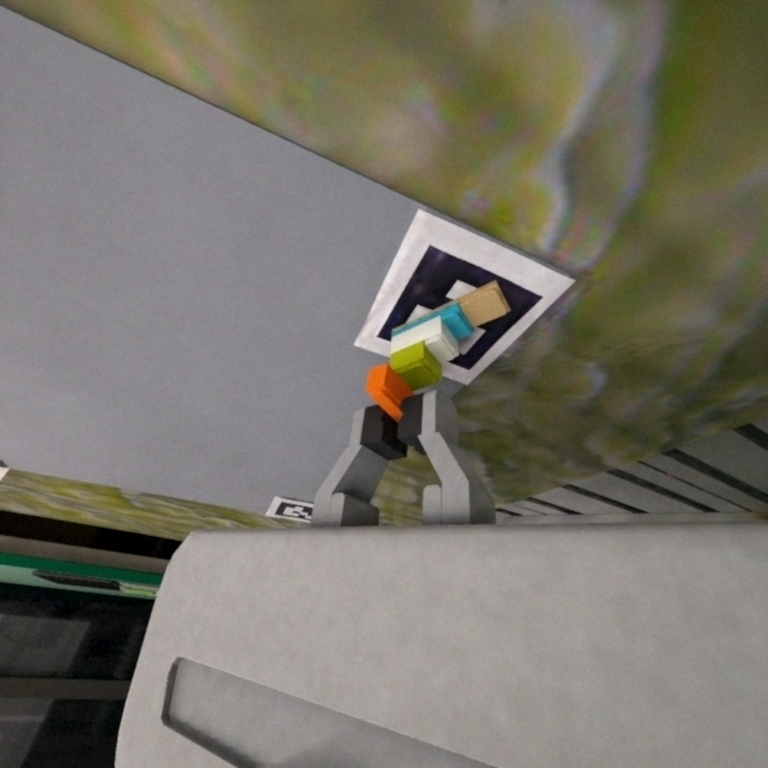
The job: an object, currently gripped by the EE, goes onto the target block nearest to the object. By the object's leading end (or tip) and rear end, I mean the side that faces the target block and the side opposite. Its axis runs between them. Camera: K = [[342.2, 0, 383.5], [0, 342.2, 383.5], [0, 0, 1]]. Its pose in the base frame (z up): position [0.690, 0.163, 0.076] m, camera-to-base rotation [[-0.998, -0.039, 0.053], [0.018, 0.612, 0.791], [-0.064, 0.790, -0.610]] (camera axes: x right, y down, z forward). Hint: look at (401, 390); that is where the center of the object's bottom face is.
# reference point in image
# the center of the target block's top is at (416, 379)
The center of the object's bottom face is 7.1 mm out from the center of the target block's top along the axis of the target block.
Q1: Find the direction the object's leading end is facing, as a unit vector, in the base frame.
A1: [-0.09, -0.02, -1.00]

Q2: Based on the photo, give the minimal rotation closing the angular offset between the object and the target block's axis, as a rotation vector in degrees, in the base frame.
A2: [1, -5, 0]

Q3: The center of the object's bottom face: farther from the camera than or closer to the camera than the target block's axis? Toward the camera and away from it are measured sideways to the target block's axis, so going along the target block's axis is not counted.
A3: closer

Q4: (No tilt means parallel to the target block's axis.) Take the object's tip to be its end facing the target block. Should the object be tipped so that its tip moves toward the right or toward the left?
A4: Its tip should move toward the left.

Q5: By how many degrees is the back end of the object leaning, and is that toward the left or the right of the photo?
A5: 5°, toward the left.

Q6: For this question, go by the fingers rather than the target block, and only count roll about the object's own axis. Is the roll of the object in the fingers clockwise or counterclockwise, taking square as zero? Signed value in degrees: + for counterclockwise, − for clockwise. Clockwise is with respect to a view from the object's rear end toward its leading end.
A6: 0

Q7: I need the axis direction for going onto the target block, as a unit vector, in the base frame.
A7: [0.00, 0.00, -1.00]

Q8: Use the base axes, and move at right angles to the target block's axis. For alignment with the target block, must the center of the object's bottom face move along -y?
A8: no

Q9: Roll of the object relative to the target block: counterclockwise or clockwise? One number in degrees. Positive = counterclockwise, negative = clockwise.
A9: -2

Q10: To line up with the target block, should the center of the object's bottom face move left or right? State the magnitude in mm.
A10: 5.8 mm right

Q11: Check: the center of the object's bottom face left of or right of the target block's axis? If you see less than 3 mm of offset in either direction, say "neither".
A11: left

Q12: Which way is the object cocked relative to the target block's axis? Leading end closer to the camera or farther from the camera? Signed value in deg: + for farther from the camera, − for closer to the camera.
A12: -1
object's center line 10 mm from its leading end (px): (398, 412)
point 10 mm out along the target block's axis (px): (416, 399)
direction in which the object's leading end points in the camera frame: [0.15, -0.80, 0.59]
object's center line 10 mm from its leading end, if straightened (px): (400, 412)
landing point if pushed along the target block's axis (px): (402, 376)
